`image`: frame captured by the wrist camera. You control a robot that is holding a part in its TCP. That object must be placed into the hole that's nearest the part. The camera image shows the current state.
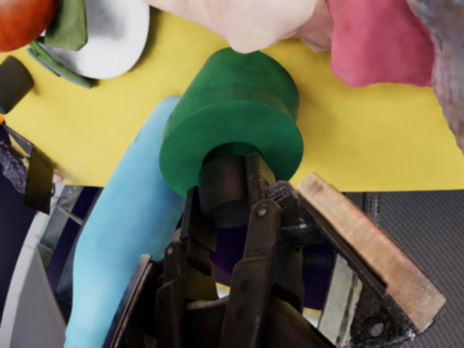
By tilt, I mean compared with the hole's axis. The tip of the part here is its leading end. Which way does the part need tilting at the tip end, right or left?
Right
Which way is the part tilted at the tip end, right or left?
Left
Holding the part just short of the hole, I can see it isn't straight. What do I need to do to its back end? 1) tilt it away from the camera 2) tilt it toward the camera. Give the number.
2
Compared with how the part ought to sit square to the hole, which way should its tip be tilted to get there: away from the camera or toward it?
Away from the camera
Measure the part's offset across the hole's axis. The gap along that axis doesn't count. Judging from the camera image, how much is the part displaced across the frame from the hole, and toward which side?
3.8 mm toward the left
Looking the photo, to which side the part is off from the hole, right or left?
Left
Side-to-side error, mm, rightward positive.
-3.8 mm
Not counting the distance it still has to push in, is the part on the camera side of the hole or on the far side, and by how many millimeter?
On the far side, 3.0 mm.
